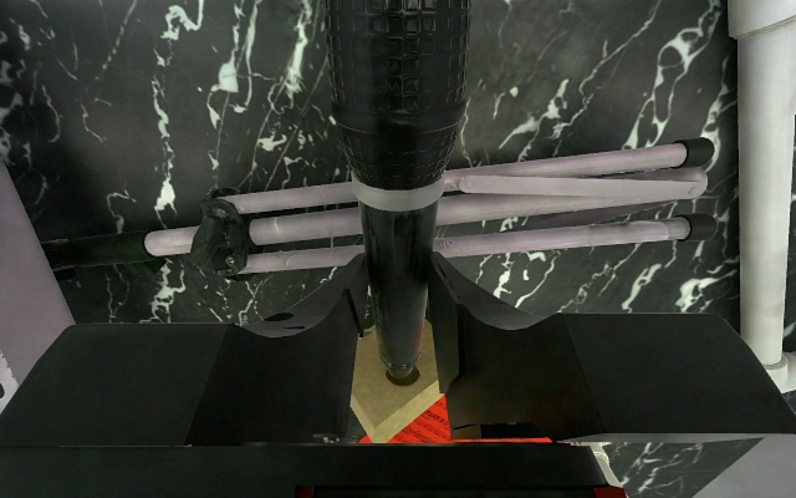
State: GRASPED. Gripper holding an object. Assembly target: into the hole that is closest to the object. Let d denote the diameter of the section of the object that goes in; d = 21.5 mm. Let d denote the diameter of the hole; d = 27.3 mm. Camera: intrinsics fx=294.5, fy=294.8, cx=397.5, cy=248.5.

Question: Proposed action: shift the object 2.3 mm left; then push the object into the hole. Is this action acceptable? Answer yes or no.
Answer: No. That move goes the wrong way. Swing the object's back end 5° to the far side, pivoting on its leading end. Shift the object 2.3 mm right. Then guide it straight in.
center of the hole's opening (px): [402, 369]
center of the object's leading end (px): [399, 367]
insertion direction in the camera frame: [0.01, 0.81, 0.58]
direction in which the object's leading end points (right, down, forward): [0.01, 0.76, 0.65]
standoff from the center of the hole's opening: 1.6 mm
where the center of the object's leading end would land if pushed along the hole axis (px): [399, 368]
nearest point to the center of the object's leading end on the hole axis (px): [402, 367]
